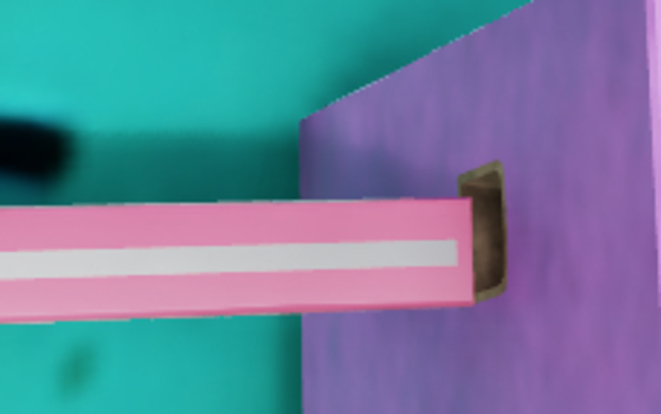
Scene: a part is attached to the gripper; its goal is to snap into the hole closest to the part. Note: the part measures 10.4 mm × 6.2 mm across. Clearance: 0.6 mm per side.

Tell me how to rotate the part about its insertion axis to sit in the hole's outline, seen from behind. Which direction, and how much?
Counterclockwise, 11 degrees
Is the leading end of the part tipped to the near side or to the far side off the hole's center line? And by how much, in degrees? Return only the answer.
near side, 10 degrees
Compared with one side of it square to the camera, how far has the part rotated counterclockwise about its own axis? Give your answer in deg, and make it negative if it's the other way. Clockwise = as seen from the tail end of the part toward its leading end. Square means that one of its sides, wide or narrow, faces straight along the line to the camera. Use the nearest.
0
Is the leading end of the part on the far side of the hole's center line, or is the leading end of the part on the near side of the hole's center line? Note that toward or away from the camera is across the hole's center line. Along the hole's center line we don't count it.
near side
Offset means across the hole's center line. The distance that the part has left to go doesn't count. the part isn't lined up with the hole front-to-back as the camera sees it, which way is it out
forward, toward the camera
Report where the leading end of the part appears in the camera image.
(463, 252)
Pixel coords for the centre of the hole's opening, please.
(482, 233)
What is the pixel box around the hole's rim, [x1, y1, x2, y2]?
[460, 167, 505, 297]
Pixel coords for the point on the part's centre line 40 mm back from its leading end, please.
(49, 264)
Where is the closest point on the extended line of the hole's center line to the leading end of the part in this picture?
(440, 228)
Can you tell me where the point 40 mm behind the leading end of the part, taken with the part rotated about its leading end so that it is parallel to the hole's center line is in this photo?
(75, 208)
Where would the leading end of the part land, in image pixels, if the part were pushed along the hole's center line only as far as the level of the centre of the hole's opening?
(506, 256)
